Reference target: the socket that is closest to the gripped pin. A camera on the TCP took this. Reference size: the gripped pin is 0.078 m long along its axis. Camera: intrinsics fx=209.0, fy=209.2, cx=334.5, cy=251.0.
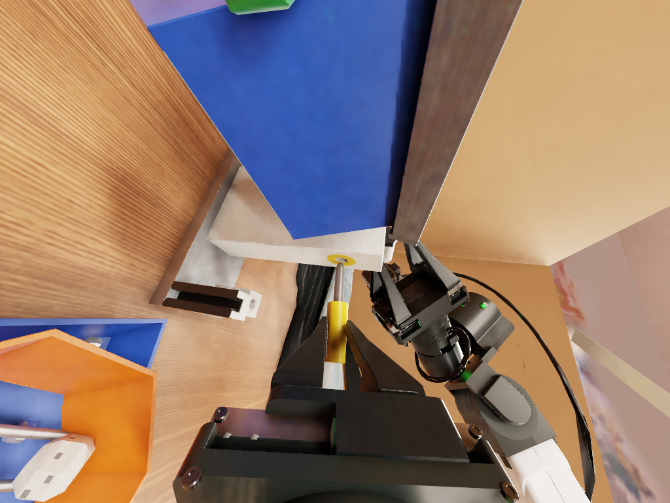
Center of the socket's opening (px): x=341, y=260
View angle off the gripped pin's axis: 64°
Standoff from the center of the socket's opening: 2.9 mm
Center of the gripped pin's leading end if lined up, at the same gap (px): x=340, y=263
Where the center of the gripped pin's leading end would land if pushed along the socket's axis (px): x=341, y=260
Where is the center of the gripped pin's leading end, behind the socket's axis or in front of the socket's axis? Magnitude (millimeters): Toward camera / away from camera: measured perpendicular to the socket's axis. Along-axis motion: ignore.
Hard to tell from this view: probably between 6.0 mm in front and 5.0 mm behind. I'd look again from closer, or from another side.
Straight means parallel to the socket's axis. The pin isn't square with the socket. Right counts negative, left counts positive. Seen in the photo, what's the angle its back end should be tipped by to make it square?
5°
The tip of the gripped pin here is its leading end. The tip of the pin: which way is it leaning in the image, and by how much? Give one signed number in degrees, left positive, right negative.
5°
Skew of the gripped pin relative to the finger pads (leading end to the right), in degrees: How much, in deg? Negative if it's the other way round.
0
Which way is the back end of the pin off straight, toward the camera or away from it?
Toward the camera, by 6°.
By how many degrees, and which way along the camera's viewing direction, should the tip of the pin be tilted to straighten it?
6° toward the camera
